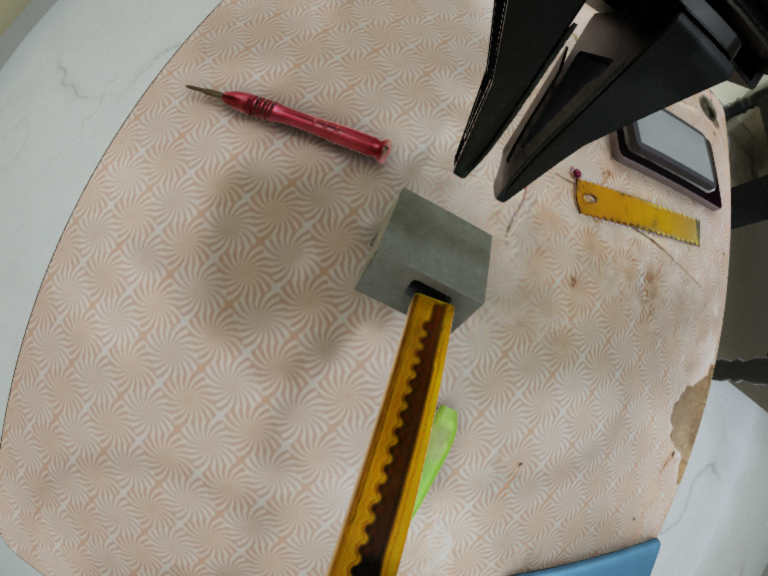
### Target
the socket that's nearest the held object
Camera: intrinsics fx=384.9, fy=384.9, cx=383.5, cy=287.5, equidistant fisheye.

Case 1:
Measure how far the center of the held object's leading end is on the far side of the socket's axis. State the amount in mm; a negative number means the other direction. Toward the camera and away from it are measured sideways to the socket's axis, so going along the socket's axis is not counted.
2.1
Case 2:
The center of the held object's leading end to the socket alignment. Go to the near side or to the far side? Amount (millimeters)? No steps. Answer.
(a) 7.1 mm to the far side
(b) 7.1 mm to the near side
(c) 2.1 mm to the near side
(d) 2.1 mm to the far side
c
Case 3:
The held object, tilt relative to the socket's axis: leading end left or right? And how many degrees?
Left, 1 degree
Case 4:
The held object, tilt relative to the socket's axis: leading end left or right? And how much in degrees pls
Left, 1 degree
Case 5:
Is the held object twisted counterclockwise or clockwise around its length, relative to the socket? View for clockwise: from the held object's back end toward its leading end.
Counterclockwise
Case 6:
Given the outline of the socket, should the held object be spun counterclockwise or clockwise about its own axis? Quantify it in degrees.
Clockwise, 10 degrees
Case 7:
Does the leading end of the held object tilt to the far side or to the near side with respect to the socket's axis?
Far side
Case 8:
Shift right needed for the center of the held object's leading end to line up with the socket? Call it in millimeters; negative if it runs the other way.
-2.1
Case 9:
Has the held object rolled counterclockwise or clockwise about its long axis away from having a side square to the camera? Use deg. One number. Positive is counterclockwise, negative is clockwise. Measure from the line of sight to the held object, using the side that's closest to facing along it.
-10
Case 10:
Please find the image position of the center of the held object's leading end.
(432, 304)
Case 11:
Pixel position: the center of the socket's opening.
(428, 295)
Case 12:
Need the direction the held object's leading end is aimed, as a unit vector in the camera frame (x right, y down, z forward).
[0.25, -0.66, 0.71]
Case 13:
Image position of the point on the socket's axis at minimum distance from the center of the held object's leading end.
(427, 299)
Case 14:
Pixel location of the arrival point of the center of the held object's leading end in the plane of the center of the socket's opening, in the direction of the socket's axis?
(433, 301)
